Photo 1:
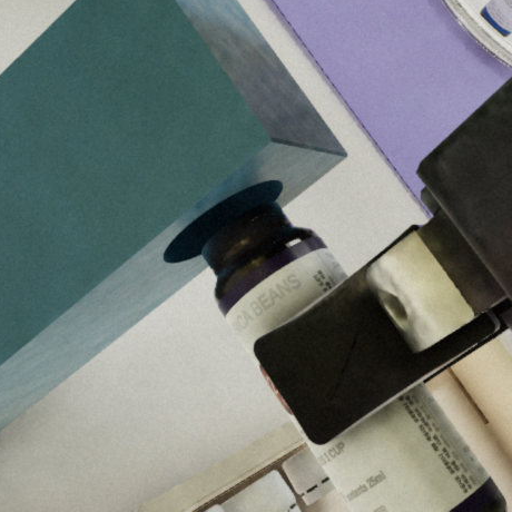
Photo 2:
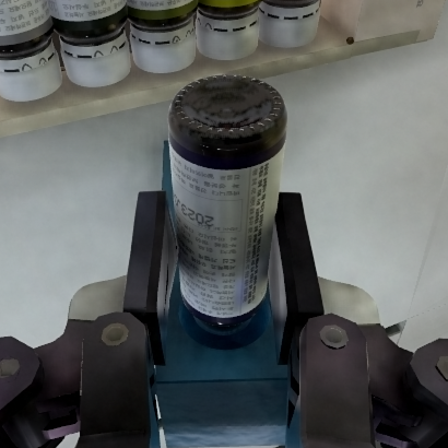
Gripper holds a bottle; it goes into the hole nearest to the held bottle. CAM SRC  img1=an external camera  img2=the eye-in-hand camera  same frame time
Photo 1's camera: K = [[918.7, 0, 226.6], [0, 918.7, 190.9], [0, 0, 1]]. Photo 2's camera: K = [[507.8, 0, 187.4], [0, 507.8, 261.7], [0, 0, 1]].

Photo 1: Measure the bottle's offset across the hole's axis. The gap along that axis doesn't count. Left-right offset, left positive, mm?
-1.9 mm

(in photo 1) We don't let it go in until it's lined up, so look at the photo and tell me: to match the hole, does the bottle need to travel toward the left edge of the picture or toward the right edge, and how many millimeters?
Toward the left edge, 1.9 mm

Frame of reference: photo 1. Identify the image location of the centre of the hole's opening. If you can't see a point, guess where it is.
(223, 222)

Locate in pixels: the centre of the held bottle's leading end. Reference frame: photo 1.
(240, 229)

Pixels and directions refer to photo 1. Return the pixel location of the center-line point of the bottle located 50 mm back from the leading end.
(389, 448)

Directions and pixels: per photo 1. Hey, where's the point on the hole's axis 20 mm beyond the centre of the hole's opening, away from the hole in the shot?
(278, 306)

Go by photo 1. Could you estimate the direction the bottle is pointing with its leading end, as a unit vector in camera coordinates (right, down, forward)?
[-0.54, -0.79, 0.29]

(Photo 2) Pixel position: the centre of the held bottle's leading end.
(222, 309)

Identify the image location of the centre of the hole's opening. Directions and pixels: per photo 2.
(224, 310)

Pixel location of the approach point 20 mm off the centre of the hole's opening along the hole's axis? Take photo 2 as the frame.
(224, 267)

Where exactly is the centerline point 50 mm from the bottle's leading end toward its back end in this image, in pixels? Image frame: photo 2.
(225, 181)

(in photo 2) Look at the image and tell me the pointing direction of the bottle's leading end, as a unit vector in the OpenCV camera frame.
[0.04, 0.65, 0.76]

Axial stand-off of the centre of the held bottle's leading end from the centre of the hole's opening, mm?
3.0 mm

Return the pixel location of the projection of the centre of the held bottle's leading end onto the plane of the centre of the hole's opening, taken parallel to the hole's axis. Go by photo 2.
(222, 315)

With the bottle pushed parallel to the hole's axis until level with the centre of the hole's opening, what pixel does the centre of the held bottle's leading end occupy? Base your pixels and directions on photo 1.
(232, 217)

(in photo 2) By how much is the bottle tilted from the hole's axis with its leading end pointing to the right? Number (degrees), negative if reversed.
0
